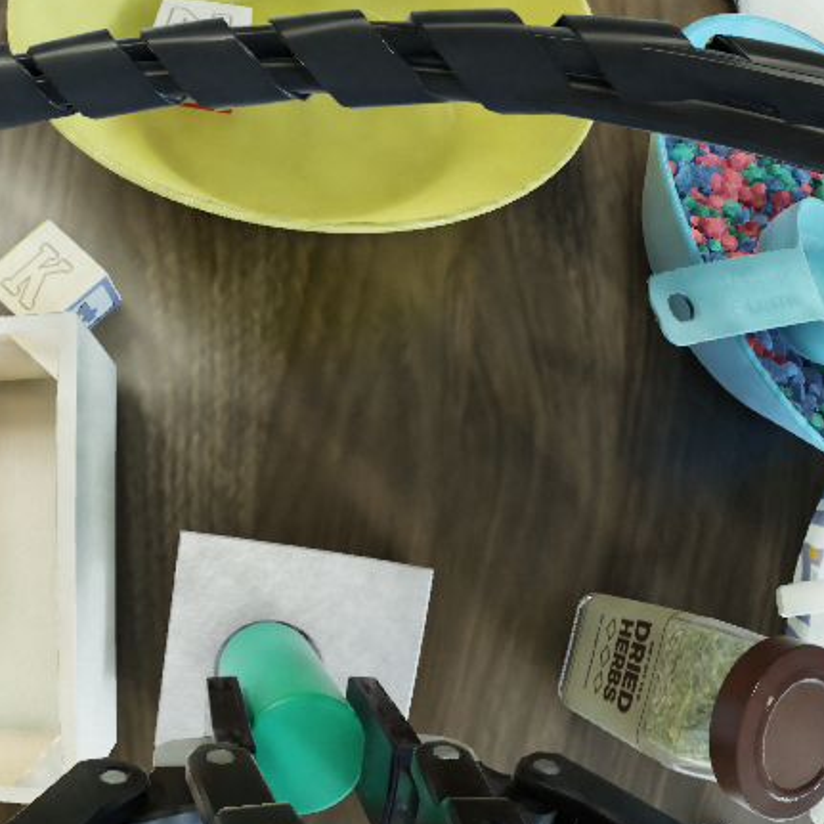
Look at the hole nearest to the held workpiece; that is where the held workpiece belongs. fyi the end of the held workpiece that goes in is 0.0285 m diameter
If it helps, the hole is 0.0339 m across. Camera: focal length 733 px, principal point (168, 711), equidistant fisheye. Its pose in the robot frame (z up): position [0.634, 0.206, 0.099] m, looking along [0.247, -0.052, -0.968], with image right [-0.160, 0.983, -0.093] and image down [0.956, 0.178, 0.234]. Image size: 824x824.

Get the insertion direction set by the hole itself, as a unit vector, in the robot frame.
[0.00, 0.00, -1.00]
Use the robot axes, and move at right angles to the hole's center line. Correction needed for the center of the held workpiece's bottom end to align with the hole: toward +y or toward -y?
+y
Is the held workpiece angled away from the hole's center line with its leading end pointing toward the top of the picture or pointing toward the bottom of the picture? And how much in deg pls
7° up
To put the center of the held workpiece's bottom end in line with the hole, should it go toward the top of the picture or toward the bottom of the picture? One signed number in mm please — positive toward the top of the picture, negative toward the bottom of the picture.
-2.8
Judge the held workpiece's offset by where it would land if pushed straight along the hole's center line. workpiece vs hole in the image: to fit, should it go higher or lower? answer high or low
low
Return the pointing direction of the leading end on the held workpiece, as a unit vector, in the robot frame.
[-0.11, -0.10, -0.99]
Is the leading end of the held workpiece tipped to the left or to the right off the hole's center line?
left
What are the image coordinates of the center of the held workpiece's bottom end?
(267, 669)
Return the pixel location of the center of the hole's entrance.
(269, 677)
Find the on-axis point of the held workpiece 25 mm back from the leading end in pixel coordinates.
(279, 699)
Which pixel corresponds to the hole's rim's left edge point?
(211, 676)
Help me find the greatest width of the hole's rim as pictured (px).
115
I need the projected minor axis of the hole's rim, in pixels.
113
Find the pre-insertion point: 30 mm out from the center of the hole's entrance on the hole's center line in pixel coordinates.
(274, 700)
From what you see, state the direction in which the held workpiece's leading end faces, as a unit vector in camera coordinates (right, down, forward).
[0.01, -0.36, 0.93]
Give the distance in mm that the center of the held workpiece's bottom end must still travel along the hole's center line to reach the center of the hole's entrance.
Hard to tell from nearly end-on: probably 0 to 6 mm. A side view would help.
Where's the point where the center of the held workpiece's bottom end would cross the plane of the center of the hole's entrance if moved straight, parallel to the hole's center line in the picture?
(267, 668)
